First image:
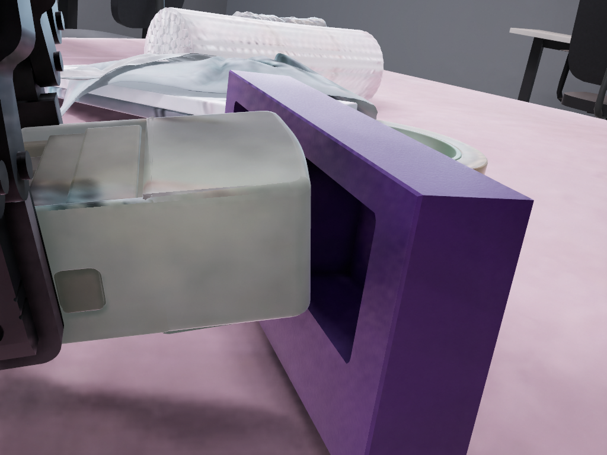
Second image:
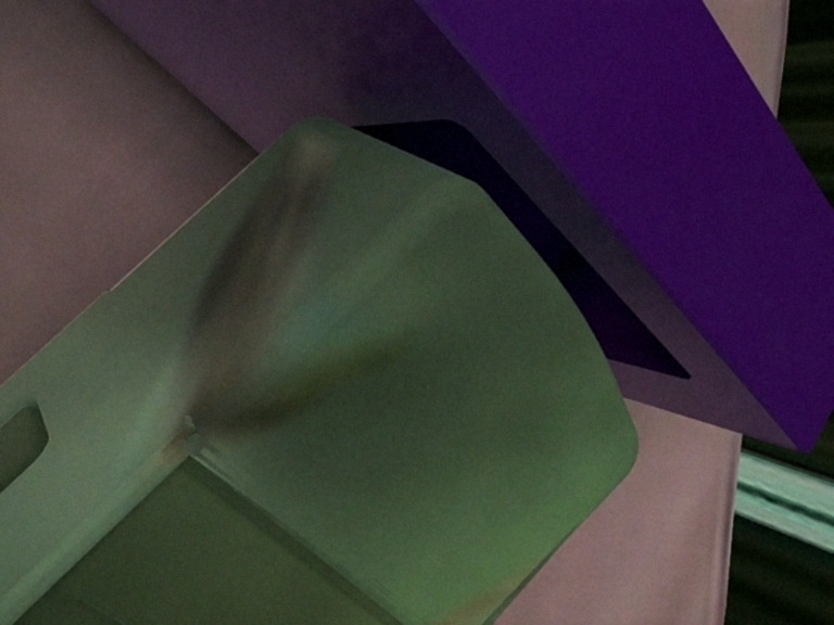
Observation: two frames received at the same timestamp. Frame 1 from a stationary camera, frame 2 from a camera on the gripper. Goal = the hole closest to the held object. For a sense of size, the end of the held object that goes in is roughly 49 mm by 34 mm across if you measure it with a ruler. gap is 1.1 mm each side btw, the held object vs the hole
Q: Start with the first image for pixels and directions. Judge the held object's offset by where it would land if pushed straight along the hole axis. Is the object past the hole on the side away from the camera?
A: Yes
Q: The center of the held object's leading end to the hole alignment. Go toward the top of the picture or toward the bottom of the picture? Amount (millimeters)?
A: Down, 11.1 mm
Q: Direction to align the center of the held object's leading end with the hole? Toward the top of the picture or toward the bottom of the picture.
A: Down
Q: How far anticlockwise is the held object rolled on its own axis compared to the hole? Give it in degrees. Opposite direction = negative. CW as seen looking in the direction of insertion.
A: -7.8
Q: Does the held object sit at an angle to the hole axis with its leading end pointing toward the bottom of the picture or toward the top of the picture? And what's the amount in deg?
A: Up, 6.6°
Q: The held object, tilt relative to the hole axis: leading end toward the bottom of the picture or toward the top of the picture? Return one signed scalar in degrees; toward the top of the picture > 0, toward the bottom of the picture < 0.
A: 6.6
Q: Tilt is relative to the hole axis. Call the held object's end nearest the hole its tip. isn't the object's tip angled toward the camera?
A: yes
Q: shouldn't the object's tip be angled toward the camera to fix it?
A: no
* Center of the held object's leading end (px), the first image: (301, 204)
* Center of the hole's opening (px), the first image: (322, 249)
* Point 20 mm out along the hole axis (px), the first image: (244, 248)
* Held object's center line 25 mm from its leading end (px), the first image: (200, 213)
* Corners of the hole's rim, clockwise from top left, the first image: (300, 152), (377, 215), (348, 367), (282, 273)
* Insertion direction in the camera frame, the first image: [0.94, 0.02, 0.35]
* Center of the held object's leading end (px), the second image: (499, 267)
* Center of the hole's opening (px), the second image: (497, 254)
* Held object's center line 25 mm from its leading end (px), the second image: (349, 414)
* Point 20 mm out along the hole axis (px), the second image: (416, 377)
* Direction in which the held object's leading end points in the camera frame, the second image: [0.71, -0.69, 0.13]
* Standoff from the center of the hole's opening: 5.0 mm
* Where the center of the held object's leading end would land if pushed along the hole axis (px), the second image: (521, 234)
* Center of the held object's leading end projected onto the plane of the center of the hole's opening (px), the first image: (320, 204)
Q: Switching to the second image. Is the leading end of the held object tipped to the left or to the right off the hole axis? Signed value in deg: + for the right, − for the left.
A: 12.1
